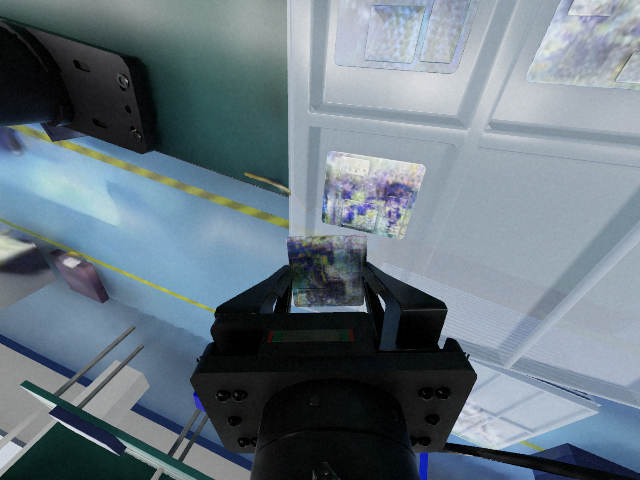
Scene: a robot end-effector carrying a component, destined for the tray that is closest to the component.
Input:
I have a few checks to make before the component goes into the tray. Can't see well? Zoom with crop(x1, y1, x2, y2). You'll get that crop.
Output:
crop(150, 90, 540, 480)
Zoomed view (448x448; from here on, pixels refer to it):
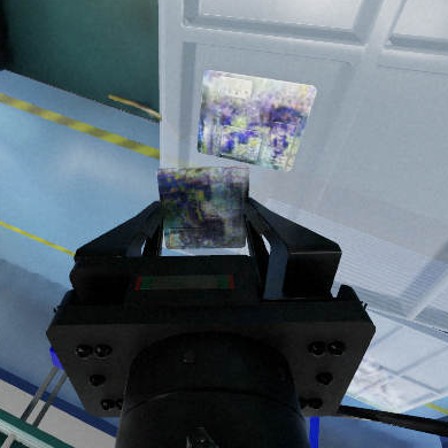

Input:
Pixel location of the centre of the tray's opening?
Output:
[237, 185]

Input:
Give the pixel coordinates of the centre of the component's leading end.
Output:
[204, 210]

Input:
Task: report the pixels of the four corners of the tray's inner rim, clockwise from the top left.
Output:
[181, 40], [358, 62], [274, 279], [174, 249]

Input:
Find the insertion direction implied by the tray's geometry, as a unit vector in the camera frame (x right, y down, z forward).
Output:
[0.29, -0.53, 0.80]

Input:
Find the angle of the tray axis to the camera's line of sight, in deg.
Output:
36

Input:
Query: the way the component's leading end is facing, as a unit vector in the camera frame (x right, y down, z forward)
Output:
[0.02, -0.47, 0.88]

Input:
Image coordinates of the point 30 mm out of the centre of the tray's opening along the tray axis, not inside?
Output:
[229, 213]

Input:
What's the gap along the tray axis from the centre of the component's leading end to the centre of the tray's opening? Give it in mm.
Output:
17.7 mm

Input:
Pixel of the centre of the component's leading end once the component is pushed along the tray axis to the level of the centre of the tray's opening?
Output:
[210, 195]

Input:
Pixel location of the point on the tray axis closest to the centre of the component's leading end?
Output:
[233, 201]

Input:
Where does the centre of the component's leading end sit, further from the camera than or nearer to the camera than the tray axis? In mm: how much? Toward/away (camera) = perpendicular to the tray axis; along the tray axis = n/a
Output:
16.7 mm further

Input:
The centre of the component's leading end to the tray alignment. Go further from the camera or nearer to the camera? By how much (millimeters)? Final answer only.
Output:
16.7 mm nearer

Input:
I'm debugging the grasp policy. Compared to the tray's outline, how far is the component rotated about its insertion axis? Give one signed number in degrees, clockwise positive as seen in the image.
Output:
-7°

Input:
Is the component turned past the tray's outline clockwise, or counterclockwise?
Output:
counterclockwise

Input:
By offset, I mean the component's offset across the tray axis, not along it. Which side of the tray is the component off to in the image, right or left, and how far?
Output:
Left, 15.3 mm

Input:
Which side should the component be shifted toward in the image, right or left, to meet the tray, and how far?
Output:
Right, 15.3 mm

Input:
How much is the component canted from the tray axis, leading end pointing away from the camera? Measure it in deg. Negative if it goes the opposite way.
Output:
9

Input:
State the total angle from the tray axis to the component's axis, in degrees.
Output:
17
